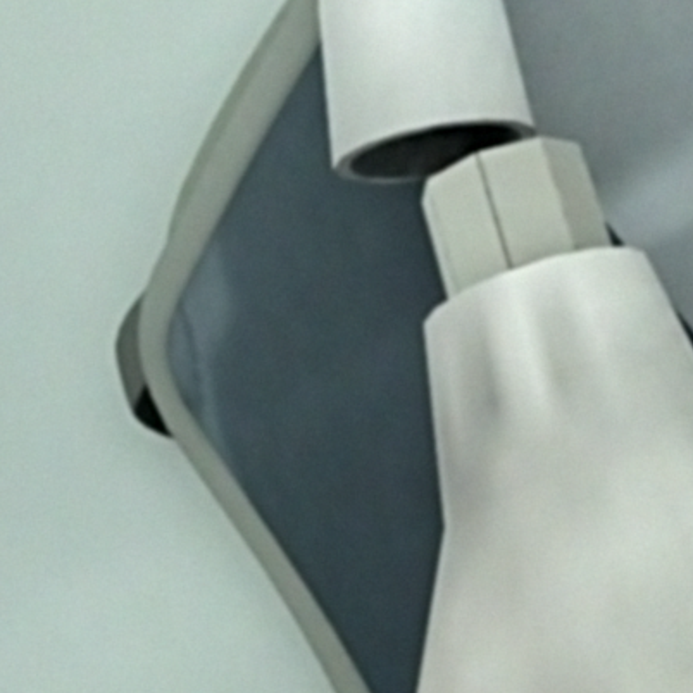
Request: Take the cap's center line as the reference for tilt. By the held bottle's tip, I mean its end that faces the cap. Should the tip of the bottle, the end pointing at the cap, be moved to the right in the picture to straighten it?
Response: Yes
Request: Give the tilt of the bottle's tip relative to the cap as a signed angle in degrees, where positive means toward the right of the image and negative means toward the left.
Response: -5.9°
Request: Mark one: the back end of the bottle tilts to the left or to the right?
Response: right
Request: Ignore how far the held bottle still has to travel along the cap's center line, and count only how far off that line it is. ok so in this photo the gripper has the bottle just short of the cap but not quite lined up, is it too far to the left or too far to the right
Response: too far to the right
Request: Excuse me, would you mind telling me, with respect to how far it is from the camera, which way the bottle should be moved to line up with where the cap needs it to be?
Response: Farther from the camera
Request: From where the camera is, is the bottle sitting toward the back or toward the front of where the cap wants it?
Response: front
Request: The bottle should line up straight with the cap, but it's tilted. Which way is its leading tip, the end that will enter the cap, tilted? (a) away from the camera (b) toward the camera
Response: a
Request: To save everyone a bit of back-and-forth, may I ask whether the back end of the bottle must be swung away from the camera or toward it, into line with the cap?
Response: Away
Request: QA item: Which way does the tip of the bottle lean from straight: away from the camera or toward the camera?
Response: The tip leans 4.9° away from the camera.
